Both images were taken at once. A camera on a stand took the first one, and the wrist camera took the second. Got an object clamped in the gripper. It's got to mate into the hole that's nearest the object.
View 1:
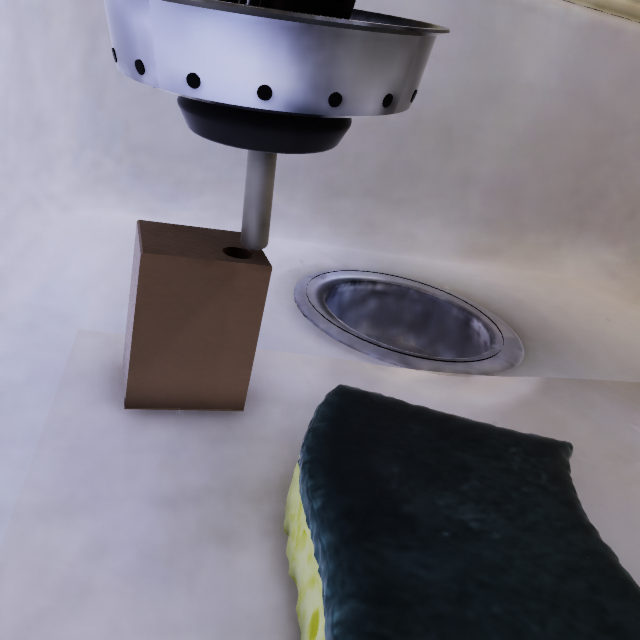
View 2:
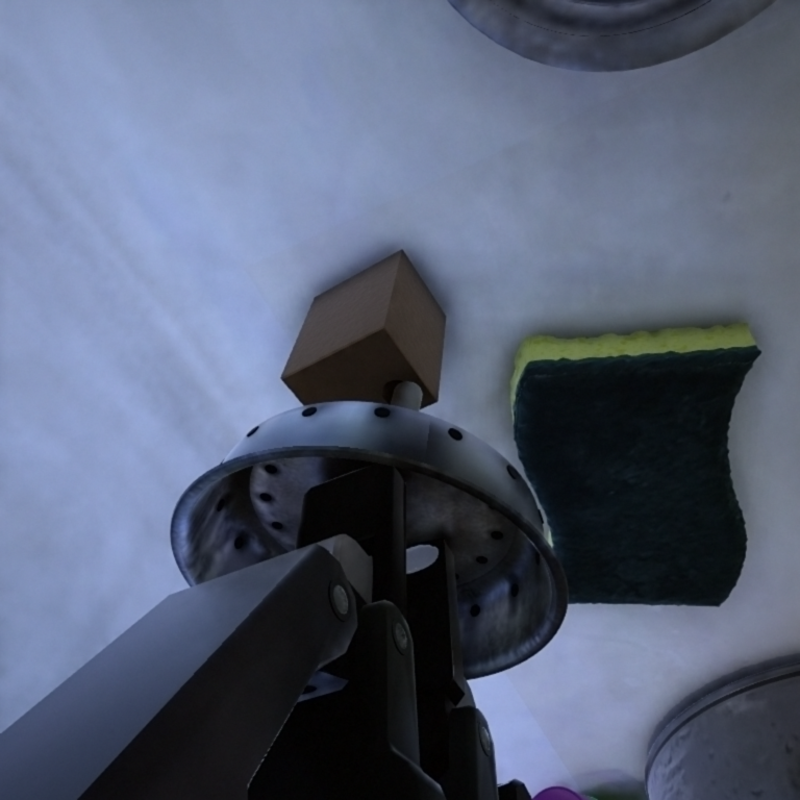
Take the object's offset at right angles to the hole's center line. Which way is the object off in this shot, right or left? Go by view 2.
It's off to the right.

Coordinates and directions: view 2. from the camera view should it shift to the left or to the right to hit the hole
to the left

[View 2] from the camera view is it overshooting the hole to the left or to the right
to the right

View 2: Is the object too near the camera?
Yes

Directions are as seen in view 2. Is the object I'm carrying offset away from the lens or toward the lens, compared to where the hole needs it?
It's offset toward the lens.

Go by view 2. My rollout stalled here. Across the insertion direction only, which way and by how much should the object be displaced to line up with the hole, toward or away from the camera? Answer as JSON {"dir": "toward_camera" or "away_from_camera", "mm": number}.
{"dir": "away_from_camera", "mm": 3}

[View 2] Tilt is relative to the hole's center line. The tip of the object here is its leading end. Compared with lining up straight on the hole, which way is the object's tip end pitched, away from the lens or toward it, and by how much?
Toward the lens, 6°

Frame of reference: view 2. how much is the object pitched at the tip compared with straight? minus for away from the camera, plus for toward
+6°

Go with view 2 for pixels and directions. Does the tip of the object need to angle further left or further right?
Further left

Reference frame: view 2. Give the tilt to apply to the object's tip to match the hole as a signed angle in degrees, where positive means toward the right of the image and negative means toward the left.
-3°
